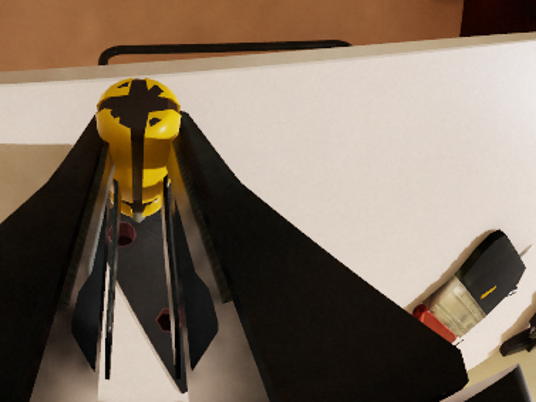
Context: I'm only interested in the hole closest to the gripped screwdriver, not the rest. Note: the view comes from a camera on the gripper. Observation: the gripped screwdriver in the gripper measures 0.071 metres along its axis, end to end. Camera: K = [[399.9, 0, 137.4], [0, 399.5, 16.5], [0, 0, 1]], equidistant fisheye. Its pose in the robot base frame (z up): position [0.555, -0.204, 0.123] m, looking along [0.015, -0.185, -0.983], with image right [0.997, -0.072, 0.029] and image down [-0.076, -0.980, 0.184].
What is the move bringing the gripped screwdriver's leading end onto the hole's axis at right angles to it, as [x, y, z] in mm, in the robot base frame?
[-5.8, -2.4, 4.6]

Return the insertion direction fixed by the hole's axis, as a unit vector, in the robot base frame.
[-0.05, -0.86, -0.50]

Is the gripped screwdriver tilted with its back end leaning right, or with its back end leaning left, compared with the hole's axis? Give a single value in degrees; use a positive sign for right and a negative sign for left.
-1

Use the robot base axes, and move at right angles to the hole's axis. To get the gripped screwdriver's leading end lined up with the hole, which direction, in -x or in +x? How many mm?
-x, 5.8 mm

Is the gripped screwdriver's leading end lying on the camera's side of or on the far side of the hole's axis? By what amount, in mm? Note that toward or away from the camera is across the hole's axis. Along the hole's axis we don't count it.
Far side, 5.2 mm

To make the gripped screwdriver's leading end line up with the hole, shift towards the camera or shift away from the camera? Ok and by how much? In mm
Towards, 5.2 mm

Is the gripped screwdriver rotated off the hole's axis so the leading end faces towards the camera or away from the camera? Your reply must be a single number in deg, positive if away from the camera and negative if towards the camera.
2

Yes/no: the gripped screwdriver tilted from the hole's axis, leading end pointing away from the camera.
Yes

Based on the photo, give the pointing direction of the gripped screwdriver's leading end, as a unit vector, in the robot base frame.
[-0.04, -0.85, -0.53]
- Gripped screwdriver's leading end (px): [138, 218]
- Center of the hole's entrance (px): [122, 234]
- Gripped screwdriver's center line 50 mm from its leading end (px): [137, 153]
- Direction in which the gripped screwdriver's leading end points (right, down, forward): [0.00, 0.73, 0.68]
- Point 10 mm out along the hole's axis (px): [121, 225]
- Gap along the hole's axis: 1.7 mm
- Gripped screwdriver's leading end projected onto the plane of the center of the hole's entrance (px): [138, 219]
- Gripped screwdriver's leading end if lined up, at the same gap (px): [121, 232]
